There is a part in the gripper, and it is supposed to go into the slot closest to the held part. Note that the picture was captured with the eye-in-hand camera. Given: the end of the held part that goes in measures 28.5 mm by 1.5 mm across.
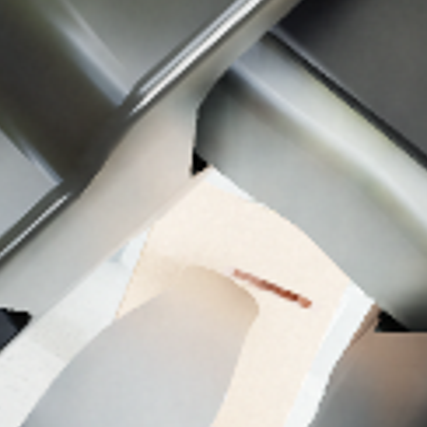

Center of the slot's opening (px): (272, 288)
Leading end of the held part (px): (230, 280)
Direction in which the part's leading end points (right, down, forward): [0.19, -0.26, 0.95]

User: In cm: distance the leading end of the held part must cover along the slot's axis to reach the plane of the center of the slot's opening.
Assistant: Hard to tell when looking along the axis: roughly 0.00 to 2.10 cm. A side view would help.
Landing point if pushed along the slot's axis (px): (229, 279)

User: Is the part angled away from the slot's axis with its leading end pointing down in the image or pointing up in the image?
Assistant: Up

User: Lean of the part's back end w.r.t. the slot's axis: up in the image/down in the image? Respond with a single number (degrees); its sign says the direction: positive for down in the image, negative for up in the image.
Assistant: 6

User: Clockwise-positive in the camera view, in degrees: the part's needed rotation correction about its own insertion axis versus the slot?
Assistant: -8°

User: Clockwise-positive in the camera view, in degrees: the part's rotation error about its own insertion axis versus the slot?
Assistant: 8°

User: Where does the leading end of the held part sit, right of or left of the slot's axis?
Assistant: Left

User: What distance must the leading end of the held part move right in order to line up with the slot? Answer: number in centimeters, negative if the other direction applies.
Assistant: 1.53

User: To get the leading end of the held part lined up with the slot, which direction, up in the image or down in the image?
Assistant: Down

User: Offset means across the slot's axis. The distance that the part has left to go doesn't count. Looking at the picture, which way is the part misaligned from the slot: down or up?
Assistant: Up

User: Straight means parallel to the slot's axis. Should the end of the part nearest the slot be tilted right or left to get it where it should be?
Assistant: left

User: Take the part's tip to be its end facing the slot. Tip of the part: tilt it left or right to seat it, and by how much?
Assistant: Left by 14°
